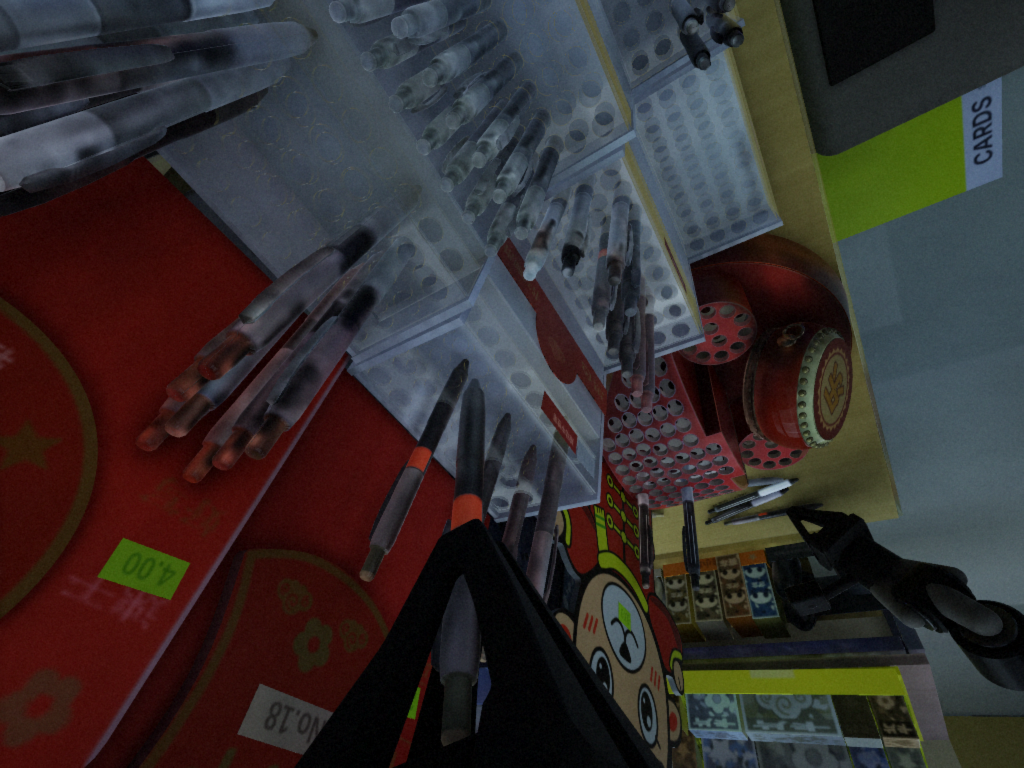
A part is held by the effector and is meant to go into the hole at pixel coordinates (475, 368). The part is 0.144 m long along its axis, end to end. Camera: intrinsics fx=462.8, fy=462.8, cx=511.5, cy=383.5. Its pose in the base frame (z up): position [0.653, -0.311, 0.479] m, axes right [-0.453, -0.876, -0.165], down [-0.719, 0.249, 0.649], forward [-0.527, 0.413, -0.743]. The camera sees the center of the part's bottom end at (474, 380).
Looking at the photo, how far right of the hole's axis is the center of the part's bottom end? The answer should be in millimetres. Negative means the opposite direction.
1.4
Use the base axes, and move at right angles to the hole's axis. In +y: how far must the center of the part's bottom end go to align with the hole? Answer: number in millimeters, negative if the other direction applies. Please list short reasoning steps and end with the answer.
Move right ≈ -1.4 mm, along [-0.71, -0.71, 0.00]
Move away from the camera ≈ 6.4 mm, along [-0.71, 0.71, 0.00]
y: -1.4 × -0.71 + 6.4 × 0.71 = 5.5 mm
Answer: 5.5
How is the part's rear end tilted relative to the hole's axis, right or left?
Right
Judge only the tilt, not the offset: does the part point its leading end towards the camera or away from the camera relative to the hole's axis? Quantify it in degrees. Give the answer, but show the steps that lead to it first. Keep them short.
Leading end at (474, 380)
50 mm back along its center line: (470, 451)
If it were straight, that would be at (446, 462)
The difference has a component of 15.5 px towards the camera
At about 1.6 px/mm, that's 15.5 / 1.6 = 9.7 mm
Its rear end leans asin(9.7 / 50) = 11° that way, so its leading end points away from the camera
Answer: 11° away
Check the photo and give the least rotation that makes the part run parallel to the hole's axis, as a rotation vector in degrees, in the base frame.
[-14, -2, 0]
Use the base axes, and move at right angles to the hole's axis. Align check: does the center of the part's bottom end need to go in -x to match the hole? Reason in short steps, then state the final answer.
Move right ≈ -1.4 mm, along [-0.71, -0.71, 0.00]
Move away from the camera ≈ 6.4 mm, along [-0.71, 0.71, 0.00]
x: -1.4 × -0.71 + 6.4 × -0.71 = -3.6 mm
Answer: Yes
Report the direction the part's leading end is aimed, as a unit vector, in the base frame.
[-0.03, 0.24, -0.97]
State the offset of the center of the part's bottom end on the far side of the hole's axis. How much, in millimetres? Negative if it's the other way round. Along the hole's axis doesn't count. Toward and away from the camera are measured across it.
-6.4
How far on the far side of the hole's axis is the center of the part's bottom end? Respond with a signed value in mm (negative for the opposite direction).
-6.4
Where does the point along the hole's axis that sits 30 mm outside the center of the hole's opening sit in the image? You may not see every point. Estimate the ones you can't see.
(461, 409)
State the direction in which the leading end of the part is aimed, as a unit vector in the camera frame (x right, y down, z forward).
[-0.04, -0.55, 0.84]
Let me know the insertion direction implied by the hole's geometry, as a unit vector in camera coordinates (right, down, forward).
[0.17, -0.65, 0.74]
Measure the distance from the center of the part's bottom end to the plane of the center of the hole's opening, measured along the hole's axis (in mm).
15.5
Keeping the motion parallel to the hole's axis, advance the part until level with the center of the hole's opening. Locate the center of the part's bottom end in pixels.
(481, 360)
